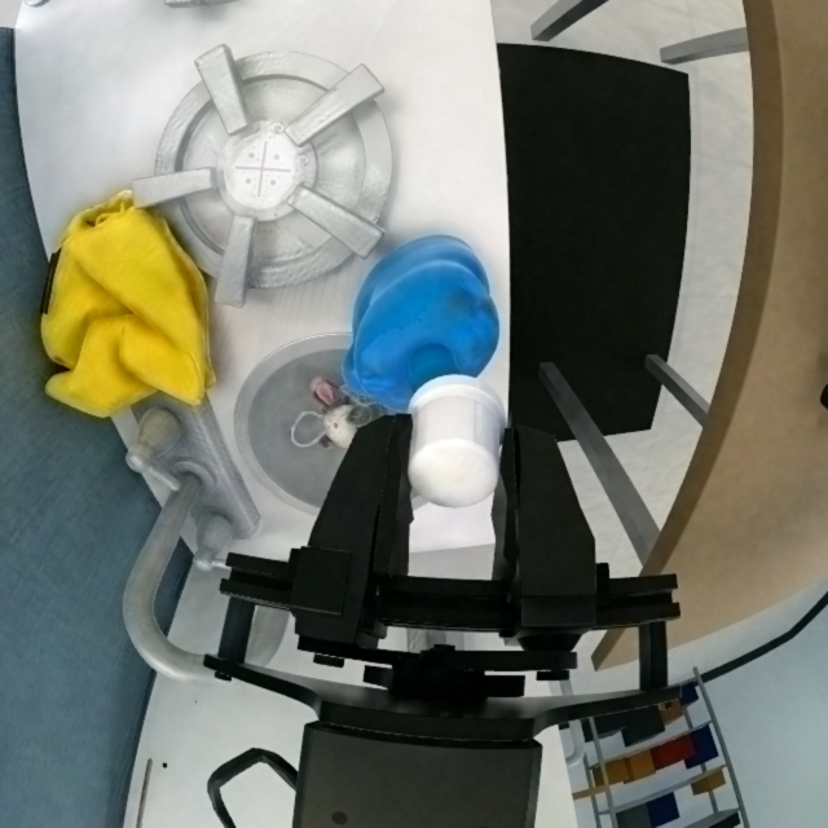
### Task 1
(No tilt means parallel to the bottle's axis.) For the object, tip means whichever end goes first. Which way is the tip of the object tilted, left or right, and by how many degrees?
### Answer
Right, 8 degrees

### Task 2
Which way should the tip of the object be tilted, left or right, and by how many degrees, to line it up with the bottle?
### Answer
Left, 8 degrees

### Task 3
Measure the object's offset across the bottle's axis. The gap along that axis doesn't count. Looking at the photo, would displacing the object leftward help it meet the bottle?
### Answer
Yes

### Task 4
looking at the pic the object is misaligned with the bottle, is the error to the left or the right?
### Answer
to the right
